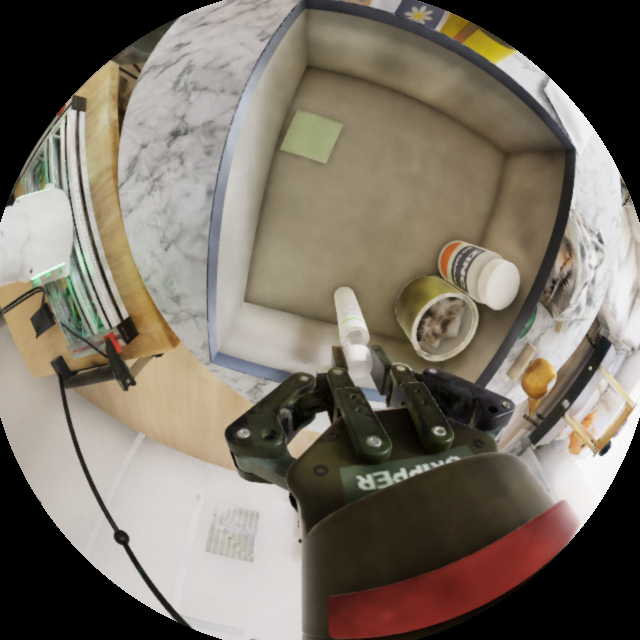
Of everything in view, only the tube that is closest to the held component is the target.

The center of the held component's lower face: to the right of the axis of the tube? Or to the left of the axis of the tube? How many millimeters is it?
Left, 3.1 mm
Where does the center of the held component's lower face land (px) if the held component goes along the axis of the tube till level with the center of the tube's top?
(352,344)
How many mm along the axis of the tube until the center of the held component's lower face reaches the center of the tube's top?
15.0 mm
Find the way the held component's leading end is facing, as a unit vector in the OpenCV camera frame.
[-0.01, -0.65, 0.76]
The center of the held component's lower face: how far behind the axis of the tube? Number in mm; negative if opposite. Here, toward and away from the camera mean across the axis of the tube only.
4.5
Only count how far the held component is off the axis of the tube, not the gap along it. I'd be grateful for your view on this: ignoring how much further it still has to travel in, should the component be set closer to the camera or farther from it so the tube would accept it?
closer
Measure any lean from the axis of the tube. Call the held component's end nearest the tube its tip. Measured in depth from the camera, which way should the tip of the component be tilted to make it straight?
Away from the camera
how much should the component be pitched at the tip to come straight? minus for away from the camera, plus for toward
-13°
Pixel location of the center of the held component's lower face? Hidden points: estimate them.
(354,355)
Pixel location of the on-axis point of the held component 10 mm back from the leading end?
(356,365)
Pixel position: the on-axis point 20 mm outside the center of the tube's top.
(358,353)
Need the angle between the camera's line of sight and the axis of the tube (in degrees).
33°
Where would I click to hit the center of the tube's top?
(355,338)
